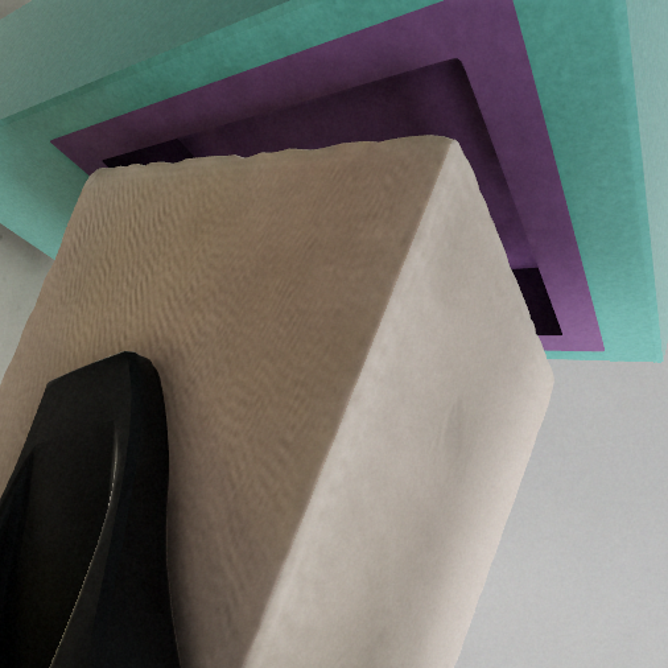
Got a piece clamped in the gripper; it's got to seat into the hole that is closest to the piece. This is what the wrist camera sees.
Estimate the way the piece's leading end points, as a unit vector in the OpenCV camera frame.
[0.36, -0.93, 0.07]
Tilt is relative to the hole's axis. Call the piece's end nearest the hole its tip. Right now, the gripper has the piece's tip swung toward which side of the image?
Right
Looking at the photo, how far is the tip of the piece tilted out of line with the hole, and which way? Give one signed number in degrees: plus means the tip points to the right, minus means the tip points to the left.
3.9°
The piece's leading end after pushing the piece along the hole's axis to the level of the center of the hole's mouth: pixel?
(350, 238)
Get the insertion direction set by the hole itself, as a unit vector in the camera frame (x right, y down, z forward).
[0.29, -0.95, 0.13]
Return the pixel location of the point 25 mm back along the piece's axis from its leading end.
(297, 384)
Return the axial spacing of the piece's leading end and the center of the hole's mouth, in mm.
9.4
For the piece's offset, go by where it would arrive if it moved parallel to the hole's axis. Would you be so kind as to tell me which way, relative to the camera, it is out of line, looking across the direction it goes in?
Toward the camera
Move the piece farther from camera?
Yes
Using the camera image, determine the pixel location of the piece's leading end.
(338, 277)
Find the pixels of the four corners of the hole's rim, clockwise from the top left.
(98, 158), (460, 56), (563, 335), (293, 333)
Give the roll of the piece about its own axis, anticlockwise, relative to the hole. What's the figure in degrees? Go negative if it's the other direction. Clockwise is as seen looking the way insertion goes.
-1.3
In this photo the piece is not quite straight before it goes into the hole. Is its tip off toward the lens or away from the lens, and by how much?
Toward the lens, 3.5°
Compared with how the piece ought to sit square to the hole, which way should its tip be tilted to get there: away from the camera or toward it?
Away from the camera
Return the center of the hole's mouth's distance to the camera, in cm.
14.9 cm
